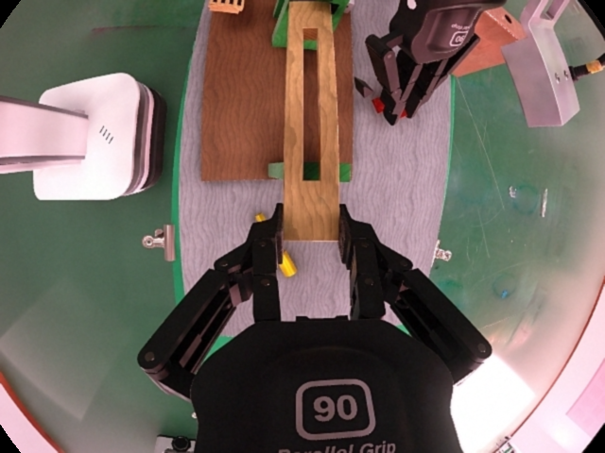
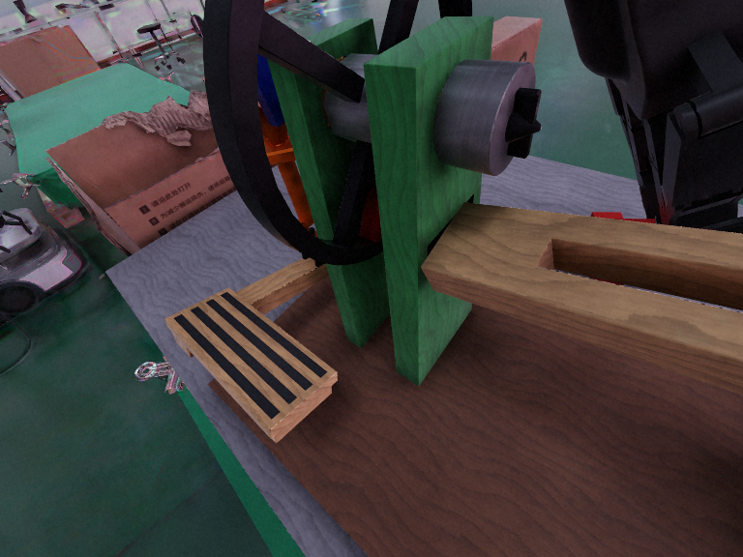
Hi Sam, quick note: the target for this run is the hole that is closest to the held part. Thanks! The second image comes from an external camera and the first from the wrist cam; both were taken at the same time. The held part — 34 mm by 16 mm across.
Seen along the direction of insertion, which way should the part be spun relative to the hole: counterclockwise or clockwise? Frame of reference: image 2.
It should be spun clockwise.

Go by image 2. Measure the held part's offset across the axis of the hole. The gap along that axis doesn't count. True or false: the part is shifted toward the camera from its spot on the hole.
True

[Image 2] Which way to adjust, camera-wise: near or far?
Far.

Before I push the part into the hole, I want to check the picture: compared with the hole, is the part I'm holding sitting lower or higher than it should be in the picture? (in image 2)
lower

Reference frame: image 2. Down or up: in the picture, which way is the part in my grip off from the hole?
down

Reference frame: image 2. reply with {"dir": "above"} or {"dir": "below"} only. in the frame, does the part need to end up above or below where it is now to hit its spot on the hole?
{"dir": "above"}

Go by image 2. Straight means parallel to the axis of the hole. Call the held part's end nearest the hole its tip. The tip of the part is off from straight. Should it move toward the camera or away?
toward

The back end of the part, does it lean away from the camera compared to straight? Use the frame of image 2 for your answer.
No

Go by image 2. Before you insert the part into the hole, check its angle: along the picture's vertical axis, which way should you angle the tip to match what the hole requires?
Up

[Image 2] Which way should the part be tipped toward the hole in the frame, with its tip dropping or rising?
rising

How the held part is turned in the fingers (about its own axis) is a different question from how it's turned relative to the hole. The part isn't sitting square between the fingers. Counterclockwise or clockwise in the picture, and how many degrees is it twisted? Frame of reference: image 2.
Counterclockwise, 2°

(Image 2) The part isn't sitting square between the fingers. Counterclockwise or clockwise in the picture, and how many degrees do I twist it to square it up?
Clockwise, 2°
